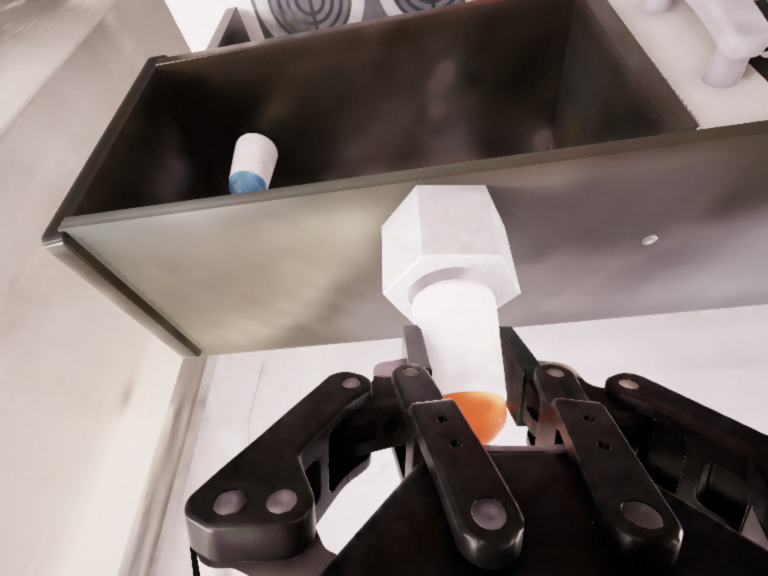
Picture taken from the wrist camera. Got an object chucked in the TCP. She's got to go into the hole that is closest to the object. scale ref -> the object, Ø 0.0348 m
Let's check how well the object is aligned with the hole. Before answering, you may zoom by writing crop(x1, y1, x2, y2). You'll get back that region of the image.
crop(260, 200, 570, 510)
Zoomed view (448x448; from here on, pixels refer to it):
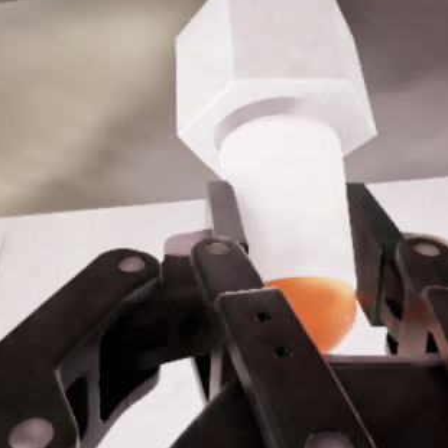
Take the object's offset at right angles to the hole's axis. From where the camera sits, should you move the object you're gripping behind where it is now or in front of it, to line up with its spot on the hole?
Behind
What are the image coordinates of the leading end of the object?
(278, 143)
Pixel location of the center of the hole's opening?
(277, 136)
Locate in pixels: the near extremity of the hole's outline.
(272, 97)
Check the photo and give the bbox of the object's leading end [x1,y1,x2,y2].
[221, 111, 335, 171]
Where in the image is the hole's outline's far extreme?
(281, 168)
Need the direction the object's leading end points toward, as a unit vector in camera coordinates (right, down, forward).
[-0.01, -0.83, 0.56]
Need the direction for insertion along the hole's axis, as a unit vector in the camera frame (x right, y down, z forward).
[-0.01, -0.82, 0.58]
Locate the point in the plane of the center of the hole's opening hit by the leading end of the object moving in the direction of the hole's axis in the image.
(275, 123)
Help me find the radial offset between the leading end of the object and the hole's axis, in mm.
7 mm
